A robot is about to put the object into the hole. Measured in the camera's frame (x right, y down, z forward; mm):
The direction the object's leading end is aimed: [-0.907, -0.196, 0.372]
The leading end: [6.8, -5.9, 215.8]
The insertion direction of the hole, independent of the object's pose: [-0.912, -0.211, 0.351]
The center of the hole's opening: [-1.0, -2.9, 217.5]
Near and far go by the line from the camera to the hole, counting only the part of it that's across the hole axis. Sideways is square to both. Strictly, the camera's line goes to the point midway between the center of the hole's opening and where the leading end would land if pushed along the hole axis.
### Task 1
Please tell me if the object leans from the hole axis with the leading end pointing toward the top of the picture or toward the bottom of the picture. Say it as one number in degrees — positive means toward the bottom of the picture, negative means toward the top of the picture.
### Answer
+1
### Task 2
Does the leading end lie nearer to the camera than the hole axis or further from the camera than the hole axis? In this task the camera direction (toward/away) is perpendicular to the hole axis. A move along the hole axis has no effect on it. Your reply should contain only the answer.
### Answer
Further
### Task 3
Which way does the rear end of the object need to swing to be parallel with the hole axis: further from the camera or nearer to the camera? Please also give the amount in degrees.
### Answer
Further, 1 deg
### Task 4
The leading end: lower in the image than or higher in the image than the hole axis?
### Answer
Higher
